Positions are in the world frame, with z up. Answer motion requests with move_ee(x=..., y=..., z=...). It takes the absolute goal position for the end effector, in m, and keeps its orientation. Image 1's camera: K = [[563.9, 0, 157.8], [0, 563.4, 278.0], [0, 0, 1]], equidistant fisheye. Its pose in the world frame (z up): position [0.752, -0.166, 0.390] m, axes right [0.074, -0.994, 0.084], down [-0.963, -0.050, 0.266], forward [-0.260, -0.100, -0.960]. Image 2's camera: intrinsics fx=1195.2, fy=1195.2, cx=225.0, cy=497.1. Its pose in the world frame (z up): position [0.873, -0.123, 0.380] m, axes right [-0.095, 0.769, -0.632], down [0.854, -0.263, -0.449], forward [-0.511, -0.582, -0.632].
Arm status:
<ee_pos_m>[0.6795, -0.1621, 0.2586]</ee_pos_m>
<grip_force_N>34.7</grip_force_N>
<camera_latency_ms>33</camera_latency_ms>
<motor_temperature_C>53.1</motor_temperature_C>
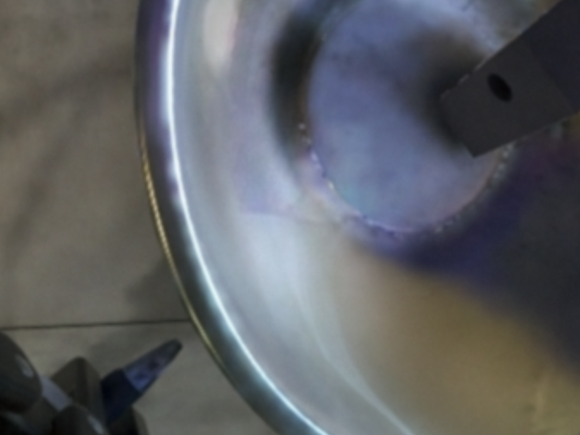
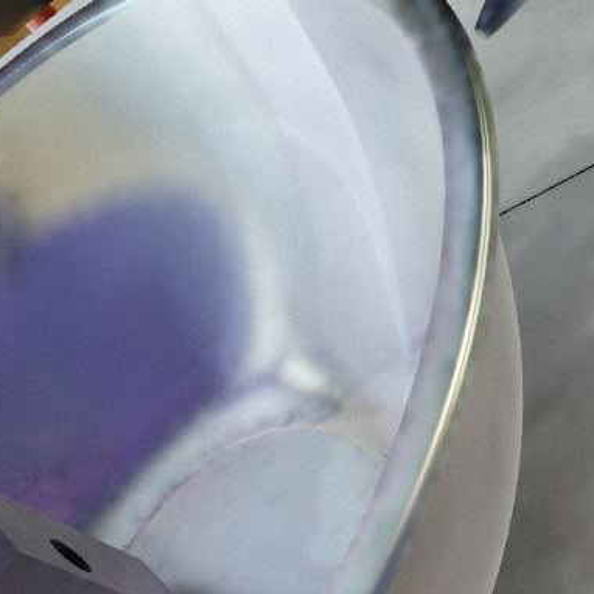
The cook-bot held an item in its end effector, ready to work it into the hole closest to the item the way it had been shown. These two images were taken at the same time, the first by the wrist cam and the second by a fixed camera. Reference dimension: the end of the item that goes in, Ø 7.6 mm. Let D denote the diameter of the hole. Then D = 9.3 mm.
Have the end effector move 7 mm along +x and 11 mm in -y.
move_ee(x=0.6865, y=-0.1731, z=0.2586)

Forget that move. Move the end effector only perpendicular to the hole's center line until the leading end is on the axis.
move_ee(x=0.6780, y=-0.1634, z=0.2552)
